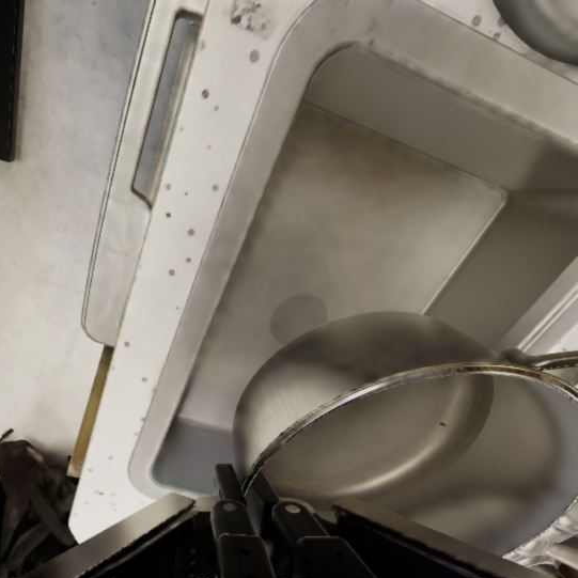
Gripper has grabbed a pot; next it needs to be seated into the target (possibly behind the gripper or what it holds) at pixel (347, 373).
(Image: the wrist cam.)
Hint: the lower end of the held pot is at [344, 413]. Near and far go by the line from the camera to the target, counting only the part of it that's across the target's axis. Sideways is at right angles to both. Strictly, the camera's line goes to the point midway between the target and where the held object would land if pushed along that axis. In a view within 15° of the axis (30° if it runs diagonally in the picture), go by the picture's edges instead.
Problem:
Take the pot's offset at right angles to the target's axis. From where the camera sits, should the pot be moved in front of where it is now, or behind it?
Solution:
in front

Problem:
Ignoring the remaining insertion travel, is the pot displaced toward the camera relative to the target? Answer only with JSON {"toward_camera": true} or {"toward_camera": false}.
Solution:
{"toward_camera": false}

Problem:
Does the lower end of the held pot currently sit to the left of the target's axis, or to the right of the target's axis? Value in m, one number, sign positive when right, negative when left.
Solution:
-0.012

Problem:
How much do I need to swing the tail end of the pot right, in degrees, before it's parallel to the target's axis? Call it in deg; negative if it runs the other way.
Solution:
1

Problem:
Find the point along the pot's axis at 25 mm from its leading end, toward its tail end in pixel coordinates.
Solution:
[364, 446]

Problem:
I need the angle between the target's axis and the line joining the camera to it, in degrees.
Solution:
39

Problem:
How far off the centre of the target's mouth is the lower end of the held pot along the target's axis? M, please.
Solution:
0.018 m

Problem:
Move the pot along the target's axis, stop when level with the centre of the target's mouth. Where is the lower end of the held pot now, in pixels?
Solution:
[332, 394]

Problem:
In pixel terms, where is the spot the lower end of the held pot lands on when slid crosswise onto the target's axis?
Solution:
[361, 391]
